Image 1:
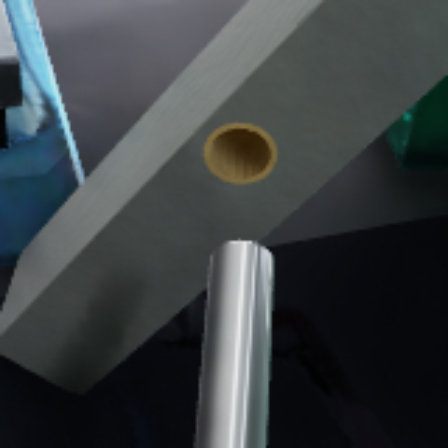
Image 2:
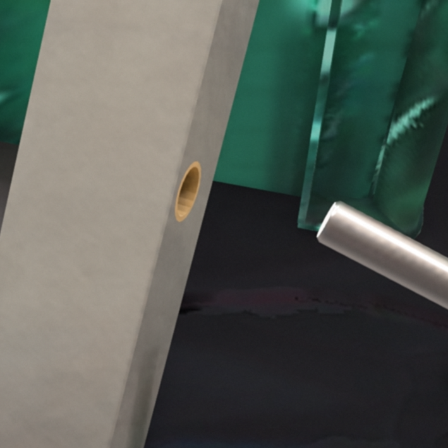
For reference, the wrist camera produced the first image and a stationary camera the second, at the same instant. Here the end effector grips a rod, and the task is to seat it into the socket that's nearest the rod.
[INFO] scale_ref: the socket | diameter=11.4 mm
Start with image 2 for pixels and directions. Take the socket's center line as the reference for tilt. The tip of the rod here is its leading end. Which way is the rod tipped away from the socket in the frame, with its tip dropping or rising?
rising
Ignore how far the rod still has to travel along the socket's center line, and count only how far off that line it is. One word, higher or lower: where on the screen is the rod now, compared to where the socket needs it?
higher
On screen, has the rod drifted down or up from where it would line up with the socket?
Up
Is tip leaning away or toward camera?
toward
